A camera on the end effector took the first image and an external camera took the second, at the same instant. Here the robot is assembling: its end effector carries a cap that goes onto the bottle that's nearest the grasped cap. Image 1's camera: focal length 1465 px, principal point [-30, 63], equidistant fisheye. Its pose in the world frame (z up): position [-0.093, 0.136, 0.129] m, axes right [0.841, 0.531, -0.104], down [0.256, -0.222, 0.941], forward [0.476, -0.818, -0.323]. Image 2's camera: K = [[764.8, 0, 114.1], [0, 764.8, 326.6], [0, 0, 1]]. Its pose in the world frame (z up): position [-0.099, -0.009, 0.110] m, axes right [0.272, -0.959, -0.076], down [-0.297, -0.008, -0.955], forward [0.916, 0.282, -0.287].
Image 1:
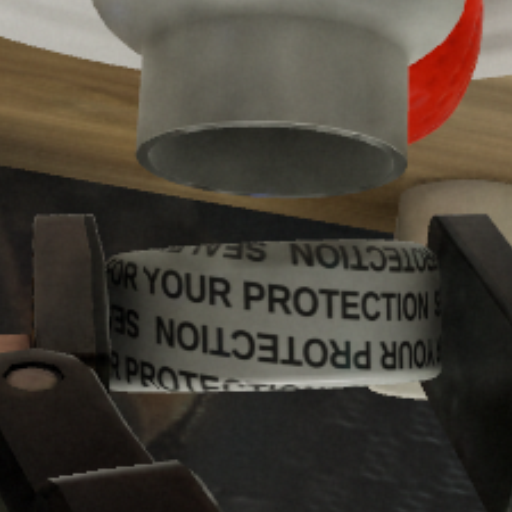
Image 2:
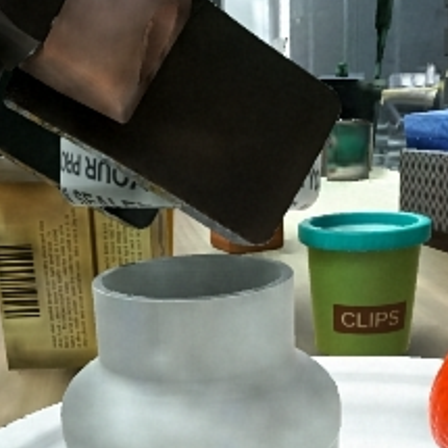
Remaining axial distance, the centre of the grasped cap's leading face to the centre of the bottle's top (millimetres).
11 mm
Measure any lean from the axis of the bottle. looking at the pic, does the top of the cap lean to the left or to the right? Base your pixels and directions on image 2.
right
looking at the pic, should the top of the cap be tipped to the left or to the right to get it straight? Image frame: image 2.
left
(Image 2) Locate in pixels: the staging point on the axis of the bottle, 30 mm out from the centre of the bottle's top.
[181, 77]
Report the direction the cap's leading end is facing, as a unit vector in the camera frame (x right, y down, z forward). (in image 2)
[-0.02, 0.99, 0.15]
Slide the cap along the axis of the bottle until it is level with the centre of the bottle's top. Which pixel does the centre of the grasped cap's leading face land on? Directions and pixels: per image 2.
[190, 274]
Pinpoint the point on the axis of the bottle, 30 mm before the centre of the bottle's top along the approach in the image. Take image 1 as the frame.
[256, 421]
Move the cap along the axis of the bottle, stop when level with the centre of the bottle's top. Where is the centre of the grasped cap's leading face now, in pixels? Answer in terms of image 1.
[270, 164]
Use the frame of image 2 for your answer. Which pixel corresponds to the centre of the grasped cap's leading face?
[187, 208]
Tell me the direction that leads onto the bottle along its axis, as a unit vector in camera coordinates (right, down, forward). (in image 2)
[0.08, 0.95, 0.29]
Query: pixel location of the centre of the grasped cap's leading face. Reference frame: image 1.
[266, 252]
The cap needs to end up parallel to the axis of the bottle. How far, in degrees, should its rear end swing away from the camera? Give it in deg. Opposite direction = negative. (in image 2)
-9
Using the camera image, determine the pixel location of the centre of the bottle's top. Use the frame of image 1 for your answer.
[271, 164]
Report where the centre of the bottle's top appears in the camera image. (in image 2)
[191, 274]
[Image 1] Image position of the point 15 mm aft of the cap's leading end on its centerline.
[269, 383]
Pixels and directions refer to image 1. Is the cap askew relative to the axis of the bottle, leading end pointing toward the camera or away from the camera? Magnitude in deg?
Toward, 9°
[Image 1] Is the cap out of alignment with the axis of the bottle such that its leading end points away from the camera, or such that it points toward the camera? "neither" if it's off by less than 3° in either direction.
Toward
